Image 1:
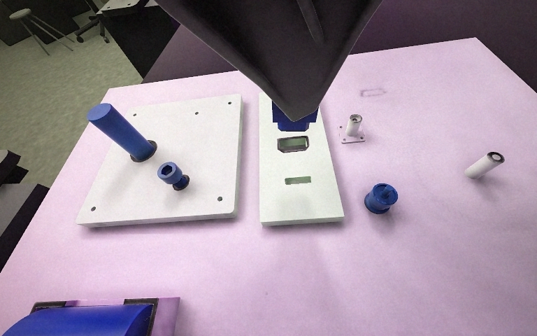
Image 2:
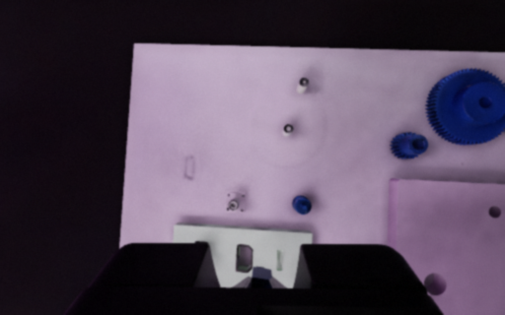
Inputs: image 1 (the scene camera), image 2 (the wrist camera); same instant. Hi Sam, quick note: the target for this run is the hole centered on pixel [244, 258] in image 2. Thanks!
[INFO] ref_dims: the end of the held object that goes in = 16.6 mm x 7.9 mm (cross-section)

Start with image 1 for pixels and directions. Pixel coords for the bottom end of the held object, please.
(293, 125)
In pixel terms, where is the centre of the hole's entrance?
(293, 144)
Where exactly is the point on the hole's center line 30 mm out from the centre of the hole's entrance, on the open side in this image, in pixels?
(291, 113)
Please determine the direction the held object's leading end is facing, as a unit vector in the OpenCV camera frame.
[0.06, 0.52, 0.85]
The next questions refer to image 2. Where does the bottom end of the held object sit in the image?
(260, 279)
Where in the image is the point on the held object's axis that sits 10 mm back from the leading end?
(260, 285)
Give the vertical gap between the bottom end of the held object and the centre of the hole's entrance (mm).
34 mm
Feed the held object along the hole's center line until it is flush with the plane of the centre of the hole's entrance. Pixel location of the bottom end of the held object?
(260, 260)
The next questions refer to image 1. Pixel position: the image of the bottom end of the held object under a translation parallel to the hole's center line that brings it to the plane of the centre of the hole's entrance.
(294, 160)
